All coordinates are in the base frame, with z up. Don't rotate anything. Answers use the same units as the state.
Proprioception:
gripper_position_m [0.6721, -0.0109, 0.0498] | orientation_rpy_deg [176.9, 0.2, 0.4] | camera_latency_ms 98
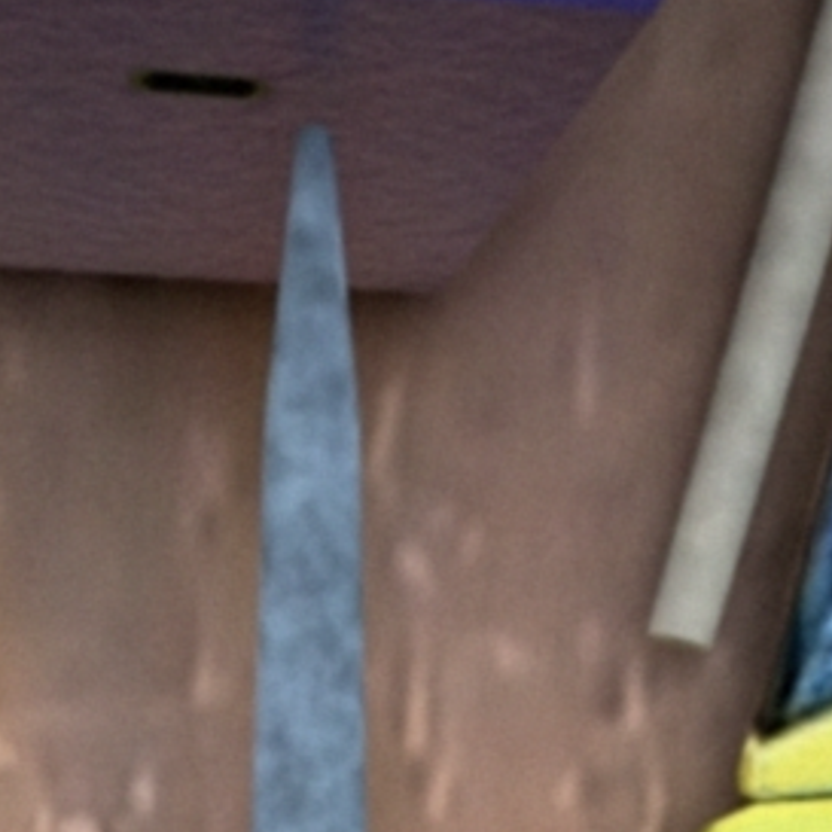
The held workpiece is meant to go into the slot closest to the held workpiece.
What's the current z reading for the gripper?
0.0498 m
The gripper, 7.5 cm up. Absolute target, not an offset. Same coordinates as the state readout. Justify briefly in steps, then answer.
Now at [0.6721, -0.0109, 0.0498]
Move by [0.0000, 0.0000, 0.0750]
x: 0.6721 + 0.0000 = 0.6721
y: -0.0109 + 0.0000 = -0.0109
z: 0.0498 + 0.0750 = 0.1248
Answer: [0.6721, -0.0109, 0.1248]
